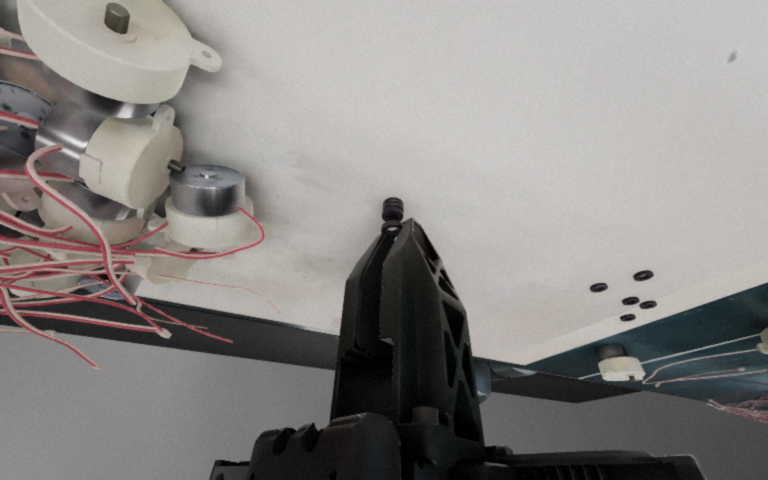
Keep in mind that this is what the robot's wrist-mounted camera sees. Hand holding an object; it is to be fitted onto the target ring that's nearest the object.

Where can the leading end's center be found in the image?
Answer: (392, 227)

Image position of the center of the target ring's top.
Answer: (392, 217)

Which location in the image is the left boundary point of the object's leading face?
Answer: (380, 227)

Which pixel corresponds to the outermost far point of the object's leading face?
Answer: (392, 233)

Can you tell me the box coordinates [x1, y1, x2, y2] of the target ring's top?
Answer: [381, 209, 403, 224]

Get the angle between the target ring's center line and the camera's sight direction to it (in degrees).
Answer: 48.3 degrees

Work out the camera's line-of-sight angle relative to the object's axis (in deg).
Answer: 54.1 degrees

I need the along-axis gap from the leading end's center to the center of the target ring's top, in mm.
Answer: 9.5 mm

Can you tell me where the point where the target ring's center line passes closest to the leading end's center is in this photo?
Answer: (392, 233)

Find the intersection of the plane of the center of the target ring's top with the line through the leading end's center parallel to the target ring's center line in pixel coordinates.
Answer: (392, 209)

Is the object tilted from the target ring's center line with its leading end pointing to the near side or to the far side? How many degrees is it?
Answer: Near side, 3.7 degrees

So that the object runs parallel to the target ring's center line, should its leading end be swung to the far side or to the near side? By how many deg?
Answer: Far side, 3.7 degrees

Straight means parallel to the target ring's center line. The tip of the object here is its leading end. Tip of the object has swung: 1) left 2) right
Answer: 1

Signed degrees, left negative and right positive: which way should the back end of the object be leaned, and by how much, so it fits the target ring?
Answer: -6.1°

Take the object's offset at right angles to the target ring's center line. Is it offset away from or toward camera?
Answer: Toward

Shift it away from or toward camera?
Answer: Away
